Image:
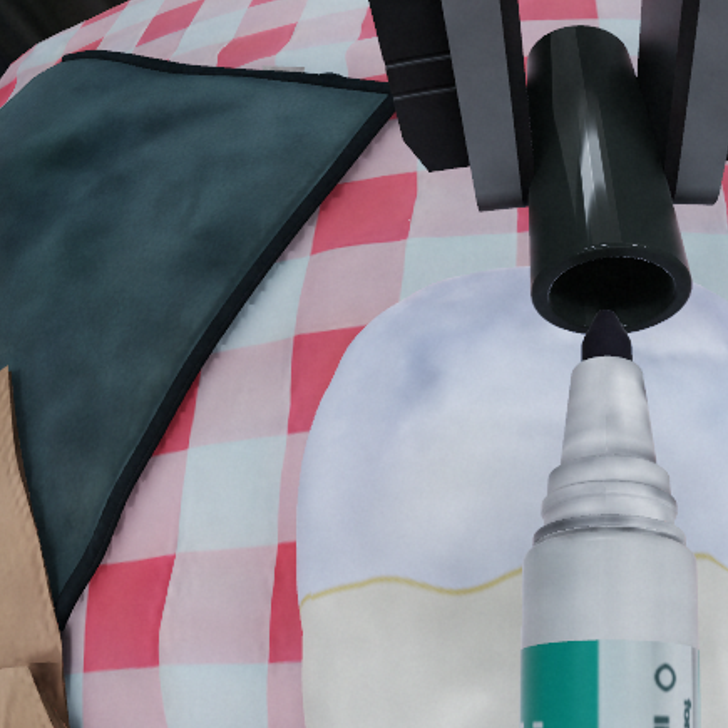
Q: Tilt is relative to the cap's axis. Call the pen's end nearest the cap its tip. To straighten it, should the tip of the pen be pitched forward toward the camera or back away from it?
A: The tip should be pitched forward toward the camera.
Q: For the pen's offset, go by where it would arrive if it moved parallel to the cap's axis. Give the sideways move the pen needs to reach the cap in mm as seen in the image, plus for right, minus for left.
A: +0.9 mm
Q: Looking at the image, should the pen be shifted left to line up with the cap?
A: No
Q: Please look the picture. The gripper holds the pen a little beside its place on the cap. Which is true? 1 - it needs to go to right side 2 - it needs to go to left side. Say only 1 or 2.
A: 1
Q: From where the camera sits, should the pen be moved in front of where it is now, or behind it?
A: in front
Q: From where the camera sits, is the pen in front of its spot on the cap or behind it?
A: behind
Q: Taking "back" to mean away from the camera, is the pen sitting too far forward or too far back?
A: too far back
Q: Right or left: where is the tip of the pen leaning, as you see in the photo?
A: right
